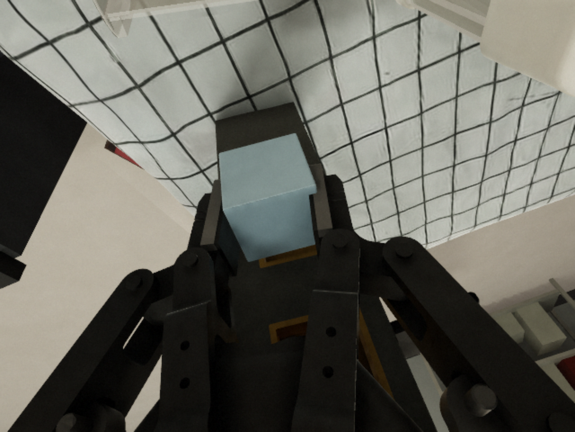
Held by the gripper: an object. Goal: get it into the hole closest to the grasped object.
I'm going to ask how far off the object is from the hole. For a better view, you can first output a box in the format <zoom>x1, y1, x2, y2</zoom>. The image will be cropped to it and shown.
<zoom>110, 90, 430, 410</zoom>
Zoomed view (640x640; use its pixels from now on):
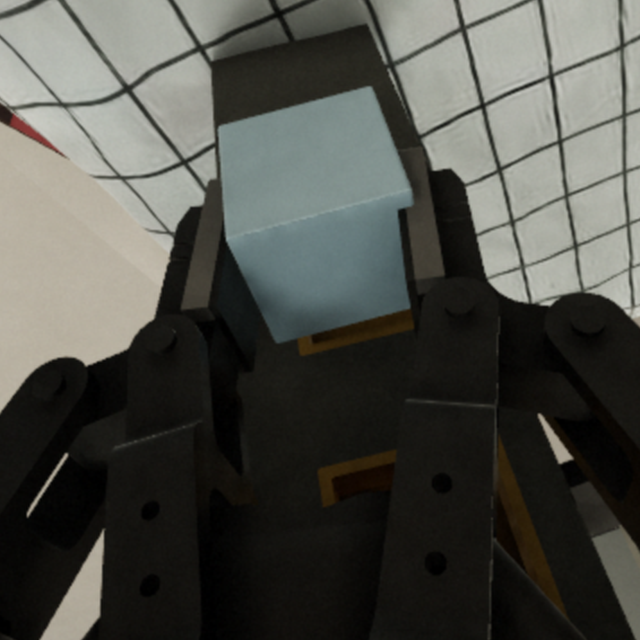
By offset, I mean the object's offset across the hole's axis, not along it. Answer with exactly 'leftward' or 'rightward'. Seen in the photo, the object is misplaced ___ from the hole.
leftward
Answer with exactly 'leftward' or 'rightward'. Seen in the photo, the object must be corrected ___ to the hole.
rightward
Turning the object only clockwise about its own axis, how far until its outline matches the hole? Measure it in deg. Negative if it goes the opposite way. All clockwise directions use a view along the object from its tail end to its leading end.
0
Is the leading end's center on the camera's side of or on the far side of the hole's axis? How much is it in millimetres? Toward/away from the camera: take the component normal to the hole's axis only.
camera's side, 19.9 mm
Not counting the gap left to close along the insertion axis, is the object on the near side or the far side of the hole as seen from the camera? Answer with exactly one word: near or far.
near
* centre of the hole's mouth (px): (362, 278)
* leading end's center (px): (338, 266)
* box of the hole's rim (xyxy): [292, 220, 441, 345]
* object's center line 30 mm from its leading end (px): (311, 173)
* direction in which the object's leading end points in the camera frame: [0.17, 0.65, 0.74]
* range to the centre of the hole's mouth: 18.7 cm
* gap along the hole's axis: 29.1 mm
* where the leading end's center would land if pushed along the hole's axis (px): (355, 335)
